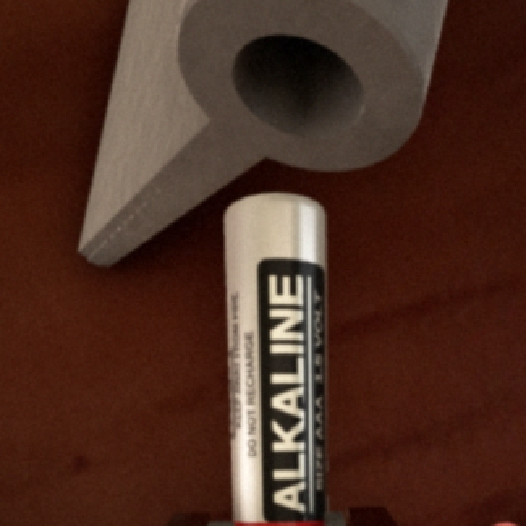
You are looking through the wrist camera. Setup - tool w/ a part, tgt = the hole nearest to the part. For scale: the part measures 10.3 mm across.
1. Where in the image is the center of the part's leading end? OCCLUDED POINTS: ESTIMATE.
[274, 212]

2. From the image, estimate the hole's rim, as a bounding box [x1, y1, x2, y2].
[232, 34, 364, 138]

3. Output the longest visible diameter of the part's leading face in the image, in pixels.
101 px

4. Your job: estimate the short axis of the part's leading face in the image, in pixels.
43 px

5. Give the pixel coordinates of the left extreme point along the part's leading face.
[224, 211]

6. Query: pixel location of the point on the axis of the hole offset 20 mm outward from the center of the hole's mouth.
[252, 298]

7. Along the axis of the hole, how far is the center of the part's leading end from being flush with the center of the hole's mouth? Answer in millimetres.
10.2 mm

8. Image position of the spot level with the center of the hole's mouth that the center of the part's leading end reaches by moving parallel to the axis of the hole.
[297, 110]

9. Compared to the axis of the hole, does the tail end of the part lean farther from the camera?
yes

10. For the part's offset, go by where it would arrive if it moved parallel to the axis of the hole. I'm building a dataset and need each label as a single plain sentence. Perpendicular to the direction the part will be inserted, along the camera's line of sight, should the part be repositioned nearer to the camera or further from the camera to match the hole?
It should be repositioned nearer to the camera.

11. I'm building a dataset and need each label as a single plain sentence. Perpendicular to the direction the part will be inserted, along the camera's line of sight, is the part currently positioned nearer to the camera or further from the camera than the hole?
It is positioned further from the camera.

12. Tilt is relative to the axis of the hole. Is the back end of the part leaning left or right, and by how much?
Right, 15°
